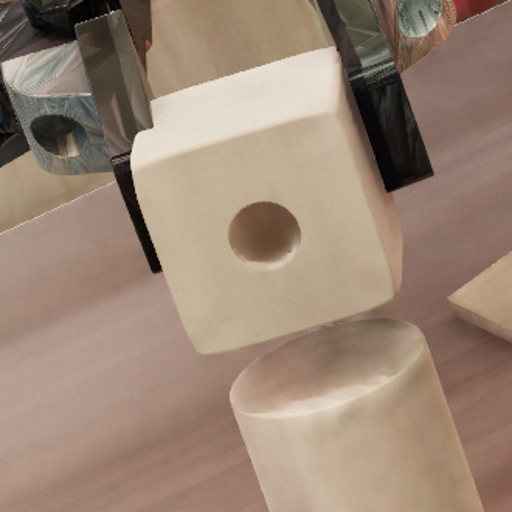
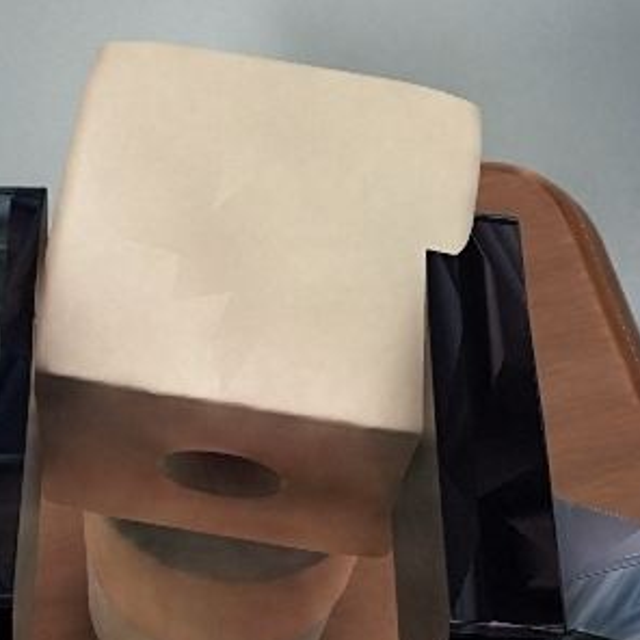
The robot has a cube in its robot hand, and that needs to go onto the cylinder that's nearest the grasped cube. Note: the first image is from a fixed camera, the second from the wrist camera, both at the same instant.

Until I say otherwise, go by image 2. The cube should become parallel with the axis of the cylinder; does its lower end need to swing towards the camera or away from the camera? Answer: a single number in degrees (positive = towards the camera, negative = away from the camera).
0.9

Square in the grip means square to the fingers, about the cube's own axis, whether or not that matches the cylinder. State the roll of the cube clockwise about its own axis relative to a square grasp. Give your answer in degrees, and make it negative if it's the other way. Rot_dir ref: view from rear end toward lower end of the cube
7.9

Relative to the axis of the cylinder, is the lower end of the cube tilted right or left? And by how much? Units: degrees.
left, 0.3°

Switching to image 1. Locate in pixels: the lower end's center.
(302, 296)

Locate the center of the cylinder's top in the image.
(325, 364)

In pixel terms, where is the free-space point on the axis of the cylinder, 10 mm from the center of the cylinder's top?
(303, 302)

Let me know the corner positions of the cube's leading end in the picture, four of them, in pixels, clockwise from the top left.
(207, 290), (405, 231), (403, 303), (196, 364)

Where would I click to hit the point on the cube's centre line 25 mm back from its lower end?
(245, 135)

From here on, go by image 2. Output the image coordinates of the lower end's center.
(240, 384)

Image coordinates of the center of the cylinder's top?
(235, 427)

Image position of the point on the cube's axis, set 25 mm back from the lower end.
(258, 256)

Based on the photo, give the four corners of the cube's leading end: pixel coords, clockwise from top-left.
(100, 212), (432, 269), (389, 567), (37, 505)

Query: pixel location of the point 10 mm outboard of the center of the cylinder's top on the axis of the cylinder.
(241, 384)

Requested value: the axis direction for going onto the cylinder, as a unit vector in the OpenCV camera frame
[-0.03, 0.38, 0.93]

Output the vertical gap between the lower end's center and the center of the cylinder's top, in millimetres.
10.7 mm

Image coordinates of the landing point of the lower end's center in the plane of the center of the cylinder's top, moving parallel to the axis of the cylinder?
(234, 430)

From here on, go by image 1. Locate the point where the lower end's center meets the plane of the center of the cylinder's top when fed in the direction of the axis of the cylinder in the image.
(326, 363)
